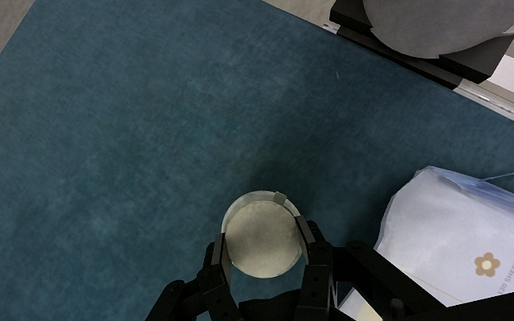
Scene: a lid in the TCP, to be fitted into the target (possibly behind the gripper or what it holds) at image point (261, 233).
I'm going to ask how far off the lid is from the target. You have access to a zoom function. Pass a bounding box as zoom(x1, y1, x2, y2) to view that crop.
zoom(200, 120, 350, 270)
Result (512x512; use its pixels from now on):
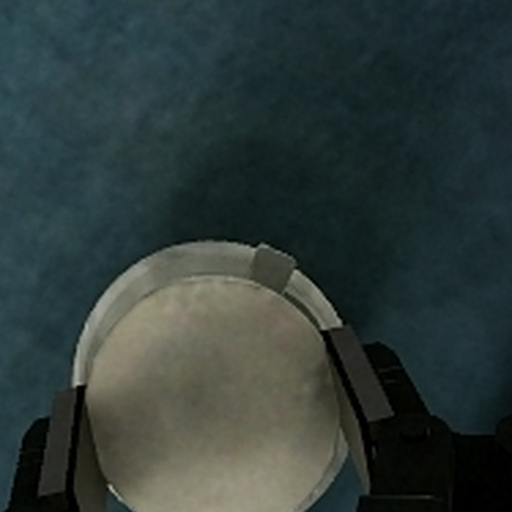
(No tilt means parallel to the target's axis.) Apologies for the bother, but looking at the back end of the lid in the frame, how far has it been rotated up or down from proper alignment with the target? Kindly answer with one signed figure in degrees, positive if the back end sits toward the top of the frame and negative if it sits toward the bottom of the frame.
-4.0°
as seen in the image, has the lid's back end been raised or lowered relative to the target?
it's been lowered.
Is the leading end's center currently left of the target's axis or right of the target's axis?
right
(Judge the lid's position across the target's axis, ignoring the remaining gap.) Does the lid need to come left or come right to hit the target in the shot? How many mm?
Left, 3.2 mm
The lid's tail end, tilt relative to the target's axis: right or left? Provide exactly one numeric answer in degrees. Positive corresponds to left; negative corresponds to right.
-9.6
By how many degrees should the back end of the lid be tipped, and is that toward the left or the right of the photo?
9.6°, toward the left.
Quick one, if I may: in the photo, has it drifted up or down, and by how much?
Up, 3.3 mm
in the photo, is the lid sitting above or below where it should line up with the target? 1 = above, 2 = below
1
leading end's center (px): [212, 386]
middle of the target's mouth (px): [210, 388]
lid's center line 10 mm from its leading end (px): [212, 397]
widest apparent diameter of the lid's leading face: 233 px
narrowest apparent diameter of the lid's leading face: 227 px
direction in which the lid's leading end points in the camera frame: [0.01, 0.05, 1.00]
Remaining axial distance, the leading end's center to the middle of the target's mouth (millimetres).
Hard to tell when looking along the axis: about 7 to 31 mm. A look from the side would settle it.
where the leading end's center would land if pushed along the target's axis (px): [222, 375]
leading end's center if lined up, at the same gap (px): [198, 400]
